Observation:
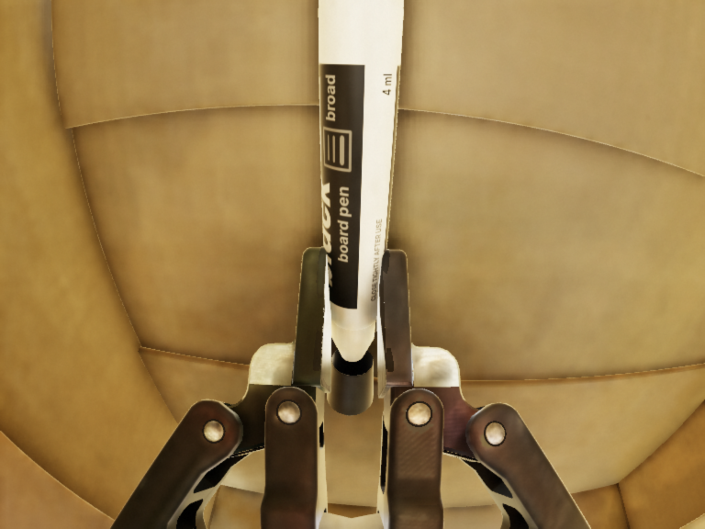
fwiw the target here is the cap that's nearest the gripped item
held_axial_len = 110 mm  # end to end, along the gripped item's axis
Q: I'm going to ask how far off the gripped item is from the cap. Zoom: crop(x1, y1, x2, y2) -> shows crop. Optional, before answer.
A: crop(260, 230, 450, 420)
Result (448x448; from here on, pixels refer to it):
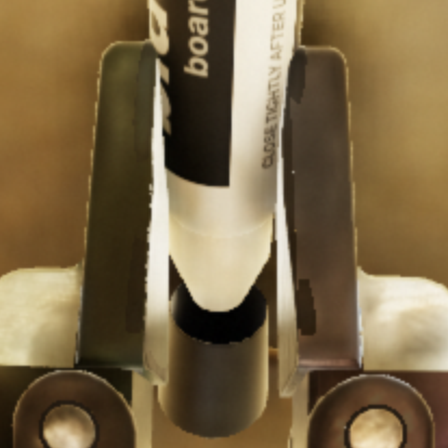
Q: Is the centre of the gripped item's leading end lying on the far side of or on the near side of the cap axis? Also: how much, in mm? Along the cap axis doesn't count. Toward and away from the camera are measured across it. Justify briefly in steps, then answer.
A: Leading end at (218, 291), cap at (218, 308)
Gap along the axis ≈ 1.7 mm
Pushed straight in, it lands at (217, 298)
Its miss has a component of 9.3 px to the far side
Scale that way ≈ 4.97 px/mm
Offset = 9.3 / 4.97 = 1.9 mm
Answer: Far side, 1.9 mm
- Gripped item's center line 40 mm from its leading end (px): (224, 67)
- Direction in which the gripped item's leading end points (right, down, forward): [-0.02, 0.83, 0.56]
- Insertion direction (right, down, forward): [-0.04, 0.83, 0.56]
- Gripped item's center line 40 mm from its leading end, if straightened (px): (232, 67)
